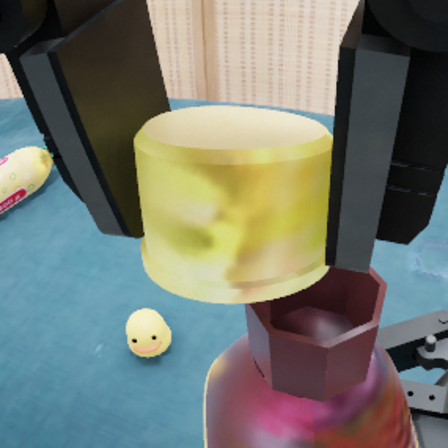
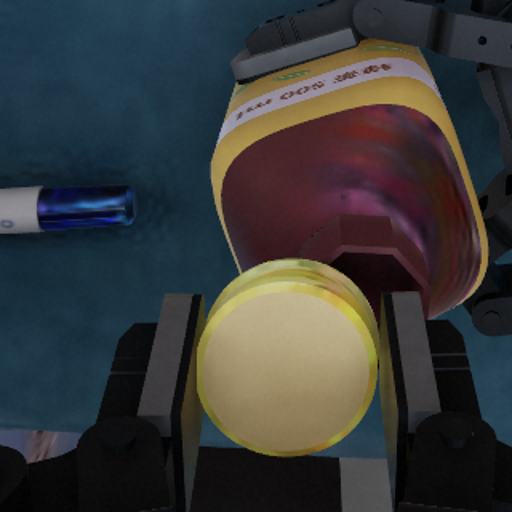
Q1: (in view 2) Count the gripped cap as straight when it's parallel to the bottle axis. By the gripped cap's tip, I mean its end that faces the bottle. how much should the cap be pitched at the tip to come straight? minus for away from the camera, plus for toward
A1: +12°
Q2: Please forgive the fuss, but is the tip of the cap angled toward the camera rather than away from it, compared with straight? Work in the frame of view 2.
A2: No
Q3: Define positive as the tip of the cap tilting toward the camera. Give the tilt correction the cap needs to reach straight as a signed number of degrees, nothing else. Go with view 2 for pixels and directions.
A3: 12
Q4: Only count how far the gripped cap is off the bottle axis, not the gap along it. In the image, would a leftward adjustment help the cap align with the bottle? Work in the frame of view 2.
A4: No
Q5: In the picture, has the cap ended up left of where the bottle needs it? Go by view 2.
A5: Yes
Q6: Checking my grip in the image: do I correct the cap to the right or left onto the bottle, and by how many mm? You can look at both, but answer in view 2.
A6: Right, 14.3 mm
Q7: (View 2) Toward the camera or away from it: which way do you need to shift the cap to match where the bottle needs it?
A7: Toward
